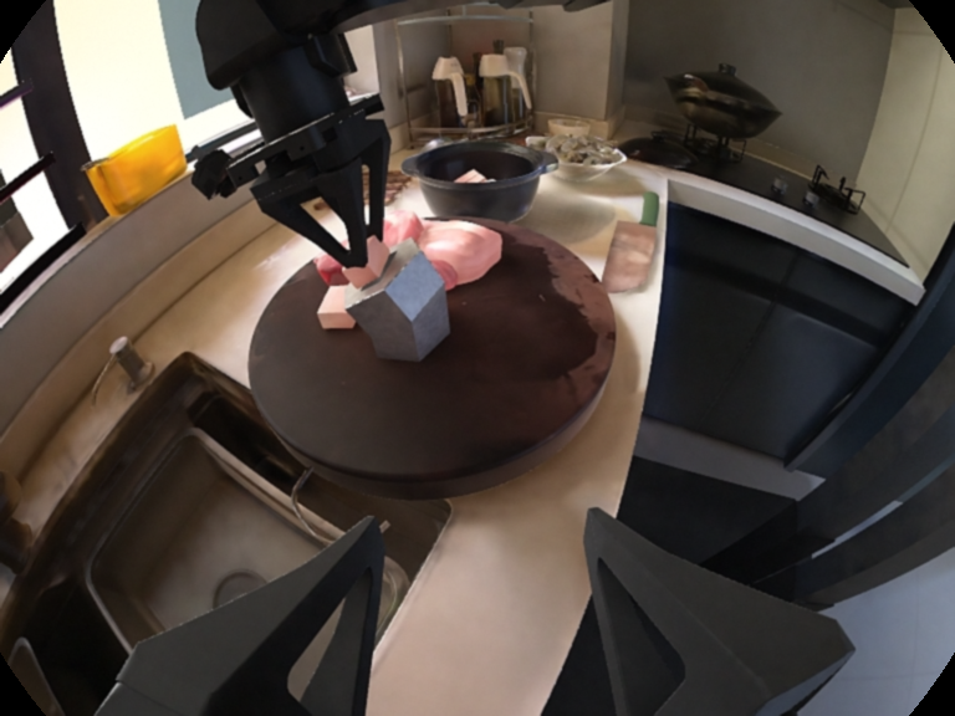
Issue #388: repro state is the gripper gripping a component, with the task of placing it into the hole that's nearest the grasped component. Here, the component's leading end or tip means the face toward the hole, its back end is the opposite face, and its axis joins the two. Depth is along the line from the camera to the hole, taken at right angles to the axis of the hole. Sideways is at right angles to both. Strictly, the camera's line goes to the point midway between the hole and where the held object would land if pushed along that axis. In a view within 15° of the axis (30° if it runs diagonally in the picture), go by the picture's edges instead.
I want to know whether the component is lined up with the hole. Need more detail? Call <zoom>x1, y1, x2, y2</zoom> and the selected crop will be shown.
<zoom>320, 200, 450, 330</zoom>
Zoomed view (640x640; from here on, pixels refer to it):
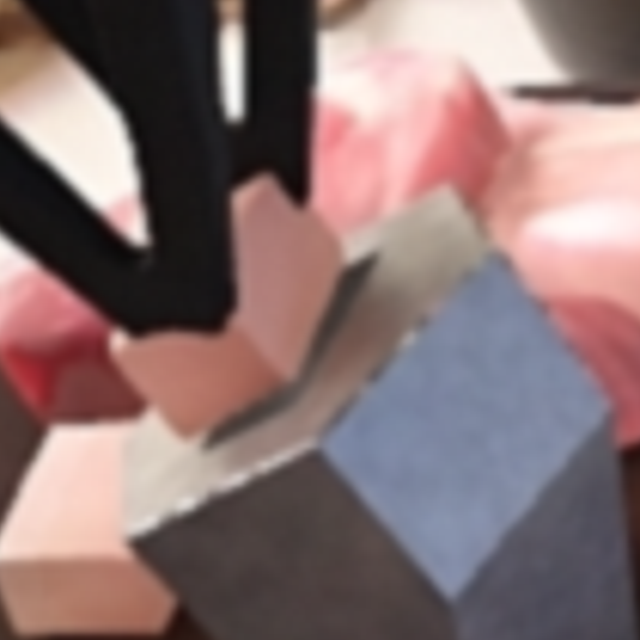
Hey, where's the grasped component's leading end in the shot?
[268, 348]
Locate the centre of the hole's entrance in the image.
[290, 347]
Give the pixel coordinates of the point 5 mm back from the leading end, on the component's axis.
[248, 323]
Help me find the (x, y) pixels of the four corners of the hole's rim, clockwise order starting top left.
[282, 300], [384, 245], [300, 403], [192, 457]
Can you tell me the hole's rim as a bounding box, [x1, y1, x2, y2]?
[192, 245, 384, 457]
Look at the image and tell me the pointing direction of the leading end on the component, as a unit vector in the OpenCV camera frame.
[0.49, 0.64, 0.59]
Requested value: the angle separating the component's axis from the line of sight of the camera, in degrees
73°
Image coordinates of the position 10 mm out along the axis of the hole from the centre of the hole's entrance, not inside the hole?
[249, 297]
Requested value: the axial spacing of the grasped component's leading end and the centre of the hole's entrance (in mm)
2.1 mm
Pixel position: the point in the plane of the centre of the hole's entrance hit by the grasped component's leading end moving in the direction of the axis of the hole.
[277, 358]
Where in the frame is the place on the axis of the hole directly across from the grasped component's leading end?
[281, 337]
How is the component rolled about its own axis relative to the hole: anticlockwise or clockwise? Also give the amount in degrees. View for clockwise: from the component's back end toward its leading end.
anticlockwise, 9°
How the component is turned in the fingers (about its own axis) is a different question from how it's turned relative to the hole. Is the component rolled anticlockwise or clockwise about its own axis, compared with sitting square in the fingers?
anticlockwise
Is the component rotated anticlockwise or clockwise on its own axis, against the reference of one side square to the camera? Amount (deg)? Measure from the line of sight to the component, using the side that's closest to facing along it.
clockwise, 30°
